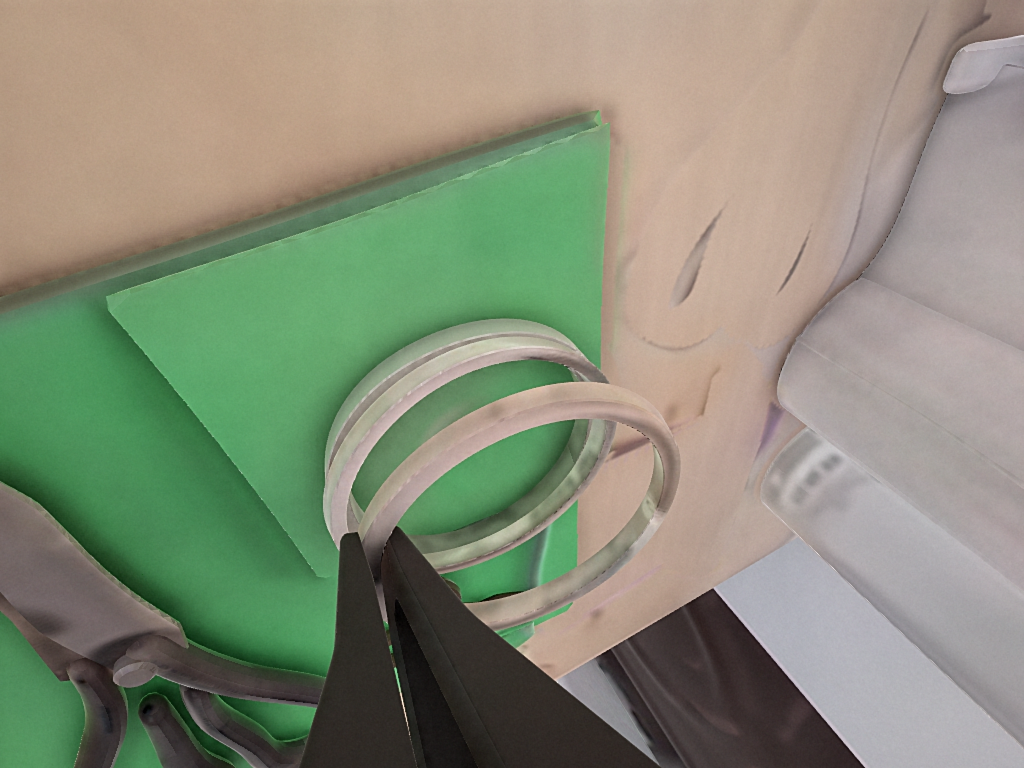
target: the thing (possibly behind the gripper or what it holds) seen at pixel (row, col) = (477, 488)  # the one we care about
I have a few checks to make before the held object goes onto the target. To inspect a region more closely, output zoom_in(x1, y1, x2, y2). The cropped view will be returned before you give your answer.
zoom_in(170, 158, 780, 768)
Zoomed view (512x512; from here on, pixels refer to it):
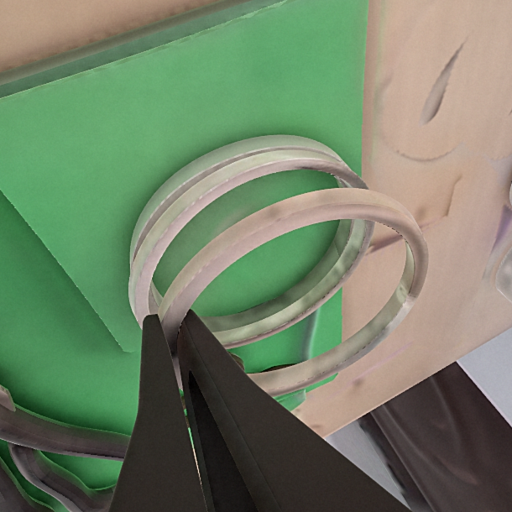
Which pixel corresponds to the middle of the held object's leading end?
[299, 300]
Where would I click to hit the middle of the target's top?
[266, 268]
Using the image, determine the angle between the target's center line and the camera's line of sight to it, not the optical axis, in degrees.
51.9 degrees
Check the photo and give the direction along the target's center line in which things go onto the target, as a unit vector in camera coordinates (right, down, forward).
[-0.44, -0.56, 0.70]
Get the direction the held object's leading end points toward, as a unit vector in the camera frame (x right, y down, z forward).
[-0.37, -0.60, 0.70]
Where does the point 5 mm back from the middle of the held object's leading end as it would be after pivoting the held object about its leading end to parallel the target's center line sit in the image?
[307, 313]
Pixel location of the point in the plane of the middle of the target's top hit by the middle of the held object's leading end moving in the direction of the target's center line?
[275, 263]
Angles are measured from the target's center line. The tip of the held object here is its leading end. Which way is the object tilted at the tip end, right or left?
Right
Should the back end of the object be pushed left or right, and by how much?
Right, 4.7°
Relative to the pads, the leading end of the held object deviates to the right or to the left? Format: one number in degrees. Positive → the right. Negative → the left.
-1.0
